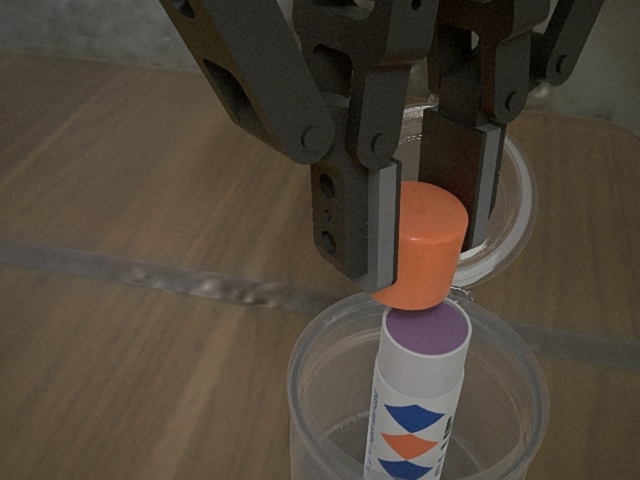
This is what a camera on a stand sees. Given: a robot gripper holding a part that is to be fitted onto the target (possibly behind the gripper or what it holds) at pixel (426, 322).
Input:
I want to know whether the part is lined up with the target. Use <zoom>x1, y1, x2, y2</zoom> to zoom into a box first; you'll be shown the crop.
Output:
<zoom>300, 150, 570, 420</zoom>
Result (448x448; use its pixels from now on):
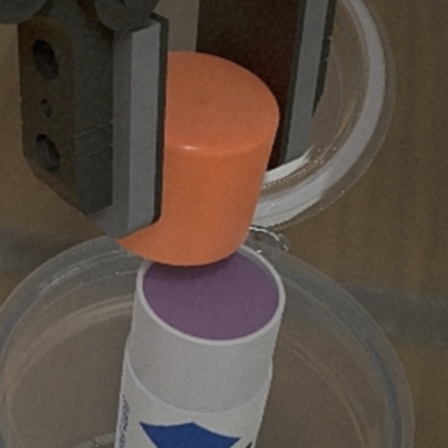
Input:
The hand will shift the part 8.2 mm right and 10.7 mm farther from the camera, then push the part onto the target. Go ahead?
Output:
No. That move goes the wrong way. Swing the part's top 4° left, pivoting on its lower end. Shift the part 8.2 mm right and 10.7 mm closer to the camera. Then push it straight on.
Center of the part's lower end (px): (172, 209)
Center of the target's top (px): (210, 286)
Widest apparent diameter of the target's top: 149 px
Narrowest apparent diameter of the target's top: 107 px
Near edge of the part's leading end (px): (163, 264)
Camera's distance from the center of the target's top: 19.1 cm
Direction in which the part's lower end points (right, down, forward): [-0.08, 0.76, 0.64]
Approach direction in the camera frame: [-0.01, 0.76, 0.65]
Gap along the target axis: 6.3 mm
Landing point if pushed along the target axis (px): (169, 235)
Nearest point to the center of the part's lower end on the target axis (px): (214, 260)
